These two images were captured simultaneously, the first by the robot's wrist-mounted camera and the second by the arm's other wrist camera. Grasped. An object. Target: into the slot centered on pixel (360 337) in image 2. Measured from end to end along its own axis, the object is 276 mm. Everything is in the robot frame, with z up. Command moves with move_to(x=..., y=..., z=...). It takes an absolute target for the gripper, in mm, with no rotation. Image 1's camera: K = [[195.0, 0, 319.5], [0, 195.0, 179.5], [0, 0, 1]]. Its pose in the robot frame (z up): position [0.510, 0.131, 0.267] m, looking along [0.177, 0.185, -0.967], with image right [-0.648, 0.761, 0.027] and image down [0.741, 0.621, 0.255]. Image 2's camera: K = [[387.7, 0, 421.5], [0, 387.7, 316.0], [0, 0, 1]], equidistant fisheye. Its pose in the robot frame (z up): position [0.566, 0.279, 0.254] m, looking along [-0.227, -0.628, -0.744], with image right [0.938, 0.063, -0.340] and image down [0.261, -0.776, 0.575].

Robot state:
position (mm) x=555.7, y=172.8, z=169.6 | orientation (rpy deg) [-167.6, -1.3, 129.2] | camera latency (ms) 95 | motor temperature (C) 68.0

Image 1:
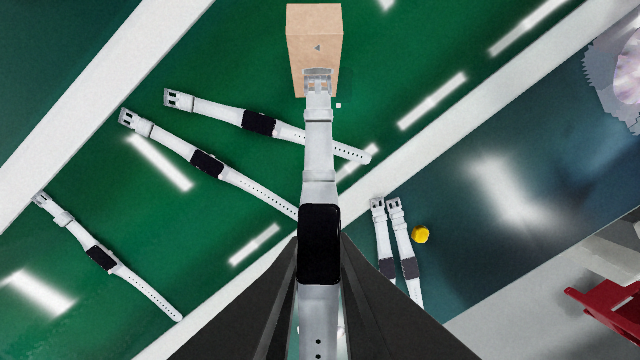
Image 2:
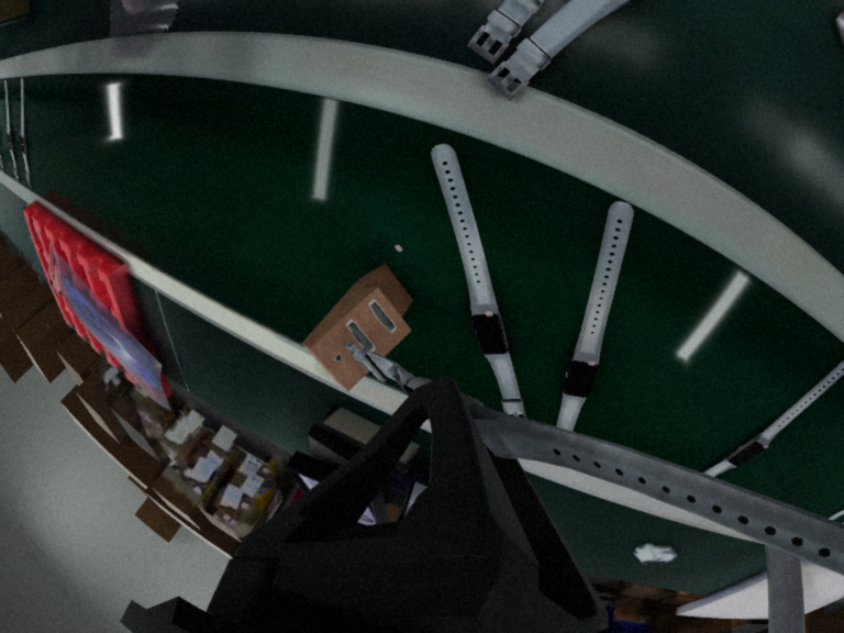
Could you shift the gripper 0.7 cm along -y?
move_to(x=555.7, y=165.8, z=169.6)
